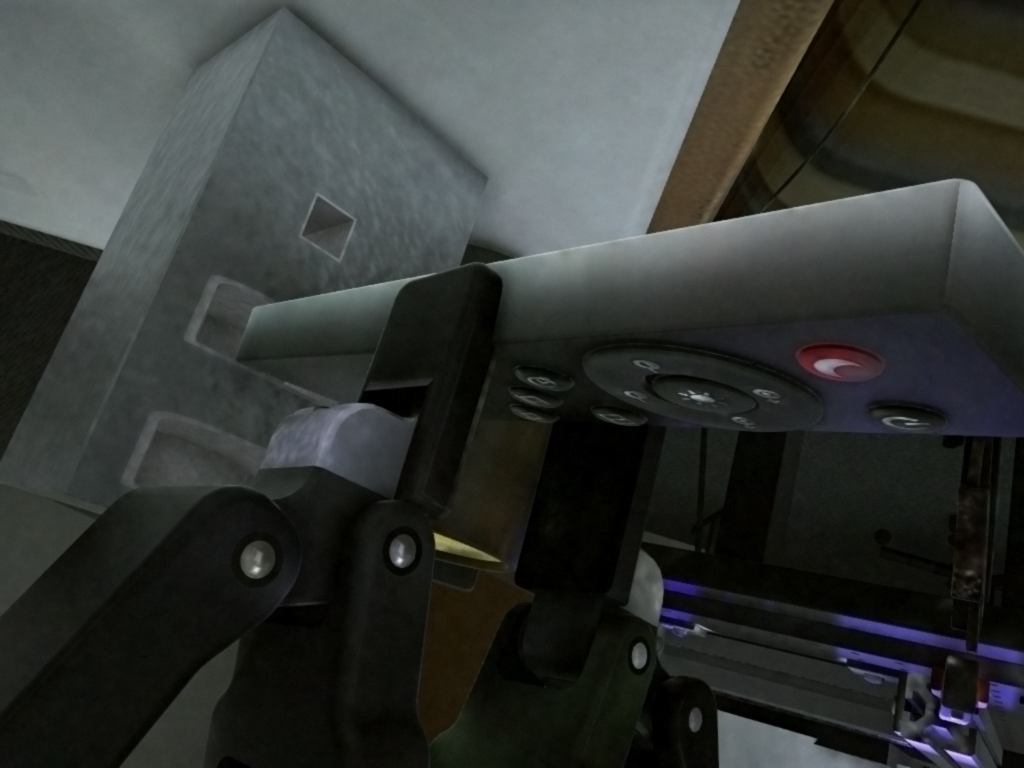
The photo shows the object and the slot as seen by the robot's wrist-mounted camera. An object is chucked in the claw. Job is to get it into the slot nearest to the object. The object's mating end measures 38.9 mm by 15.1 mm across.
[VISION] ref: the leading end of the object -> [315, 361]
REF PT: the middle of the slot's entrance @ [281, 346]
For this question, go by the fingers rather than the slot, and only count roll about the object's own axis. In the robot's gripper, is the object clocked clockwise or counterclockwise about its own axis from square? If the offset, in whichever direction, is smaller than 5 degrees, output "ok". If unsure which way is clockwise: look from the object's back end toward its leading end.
Counterclockwise
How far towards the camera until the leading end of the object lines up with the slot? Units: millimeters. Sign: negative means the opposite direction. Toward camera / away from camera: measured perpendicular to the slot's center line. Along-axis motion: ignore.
3.2
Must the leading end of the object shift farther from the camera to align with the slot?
No
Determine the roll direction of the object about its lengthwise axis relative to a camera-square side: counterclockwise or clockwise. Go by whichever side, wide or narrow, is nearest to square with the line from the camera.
Clockwise
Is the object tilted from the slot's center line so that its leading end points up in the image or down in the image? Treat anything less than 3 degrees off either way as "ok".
ok
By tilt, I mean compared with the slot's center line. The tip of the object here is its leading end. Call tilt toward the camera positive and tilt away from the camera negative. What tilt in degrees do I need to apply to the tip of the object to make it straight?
+3.0°
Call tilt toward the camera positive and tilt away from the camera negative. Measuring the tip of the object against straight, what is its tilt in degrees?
-3.0°
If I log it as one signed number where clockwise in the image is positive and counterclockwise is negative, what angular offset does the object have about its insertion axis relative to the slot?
-4.3°
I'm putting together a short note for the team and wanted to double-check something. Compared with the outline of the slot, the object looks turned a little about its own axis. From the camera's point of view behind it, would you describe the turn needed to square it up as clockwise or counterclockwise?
Clockwise
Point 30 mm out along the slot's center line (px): [351, 336]
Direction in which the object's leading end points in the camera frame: [-0.67, 0.01, 0.74]
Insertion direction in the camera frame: [-0.70, 0.04, 0.71]
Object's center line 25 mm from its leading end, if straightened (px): [376, 354]
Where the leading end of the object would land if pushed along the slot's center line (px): [295, 363]
